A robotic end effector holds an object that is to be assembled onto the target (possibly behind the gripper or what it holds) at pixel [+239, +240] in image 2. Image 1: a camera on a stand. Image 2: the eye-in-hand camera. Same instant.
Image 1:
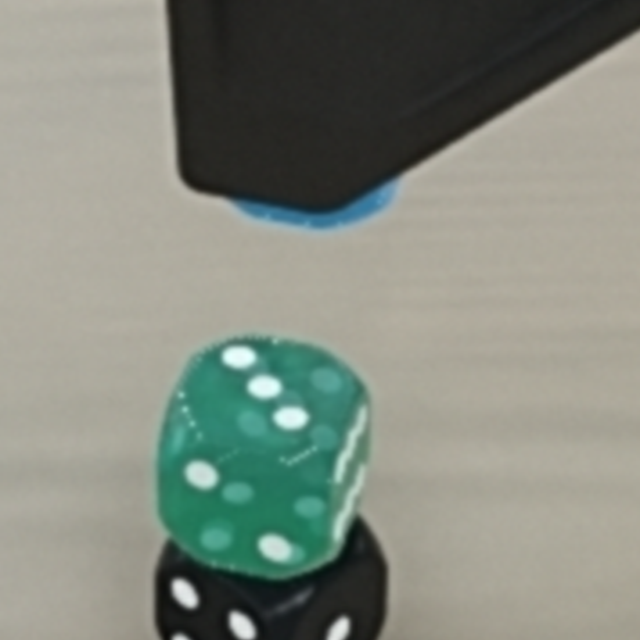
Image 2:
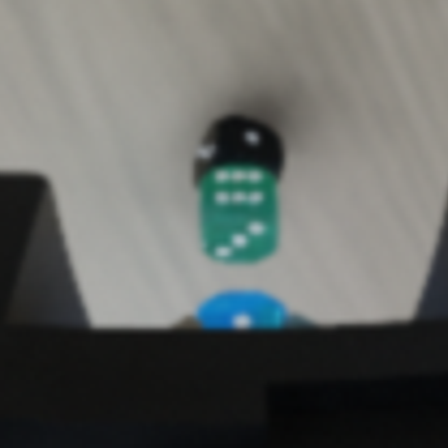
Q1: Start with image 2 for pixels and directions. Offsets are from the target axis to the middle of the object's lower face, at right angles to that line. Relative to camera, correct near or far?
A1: Far
